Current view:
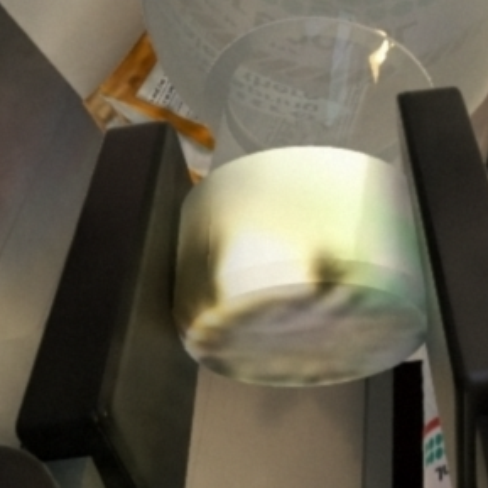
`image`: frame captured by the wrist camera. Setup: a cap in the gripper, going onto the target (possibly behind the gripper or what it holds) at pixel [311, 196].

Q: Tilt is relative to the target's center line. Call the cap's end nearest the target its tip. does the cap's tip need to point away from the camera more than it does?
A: yes
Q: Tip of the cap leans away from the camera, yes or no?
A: No
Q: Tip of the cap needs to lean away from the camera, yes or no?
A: Yes
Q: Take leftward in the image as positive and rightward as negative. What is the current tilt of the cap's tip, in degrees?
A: 7°
